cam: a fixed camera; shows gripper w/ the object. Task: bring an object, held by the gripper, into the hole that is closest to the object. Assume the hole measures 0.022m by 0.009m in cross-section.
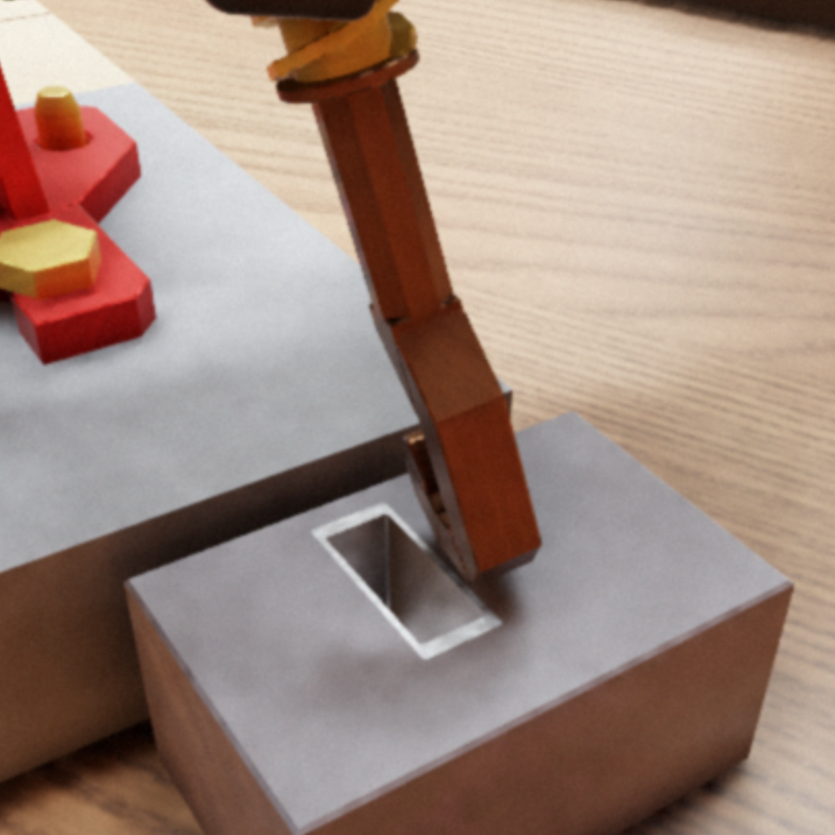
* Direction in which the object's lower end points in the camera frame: [0.24, 0.82, 0.52]
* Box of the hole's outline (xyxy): [324, 513, 486, 645]
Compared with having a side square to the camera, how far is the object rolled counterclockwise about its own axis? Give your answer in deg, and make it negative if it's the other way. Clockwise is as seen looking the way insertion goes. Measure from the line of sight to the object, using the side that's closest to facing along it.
14
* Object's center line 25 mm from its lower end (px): [432, 367]
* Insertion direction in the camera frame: [-0.02, 0.77, 0.64]
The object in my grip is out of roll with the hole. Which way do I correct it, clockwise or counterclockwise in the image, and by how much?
Counterclockwise, by 11°.
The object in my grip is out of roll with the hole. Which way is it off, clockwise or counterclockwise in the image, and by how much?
Clockwise, by 11°.
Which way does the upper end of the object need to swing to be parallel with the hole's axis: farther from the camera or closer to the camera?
Closer
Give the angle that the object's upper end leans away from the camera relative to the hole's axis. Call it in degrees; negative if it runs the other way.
7
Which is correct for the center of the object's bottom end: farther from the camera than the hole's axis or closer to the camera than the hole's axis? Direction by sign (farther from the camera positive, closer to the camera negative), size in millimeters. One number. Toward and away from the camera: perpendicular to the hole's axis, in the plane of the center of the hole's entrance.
1
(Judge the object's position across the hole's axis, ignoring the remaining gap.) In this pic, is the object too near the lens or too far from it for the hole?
Too far
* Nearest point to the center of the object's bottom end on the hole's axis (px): [402, 559]
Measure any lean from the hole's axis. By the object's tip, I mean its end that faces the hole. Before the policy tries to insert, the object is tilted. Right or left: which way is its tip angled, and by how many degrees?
Right, 15 degrees
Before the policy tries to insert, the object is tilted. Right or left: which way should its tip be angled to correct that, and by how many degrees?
Left, 15 degrees
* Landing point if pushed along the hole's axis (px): [485, 569]
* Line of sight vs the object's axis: 57 degrees
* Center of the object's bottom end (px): [485, 553]
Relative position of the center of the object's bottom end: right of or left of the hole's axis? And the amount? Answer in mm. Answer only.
10 mm right
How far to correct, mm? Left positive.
10 mm
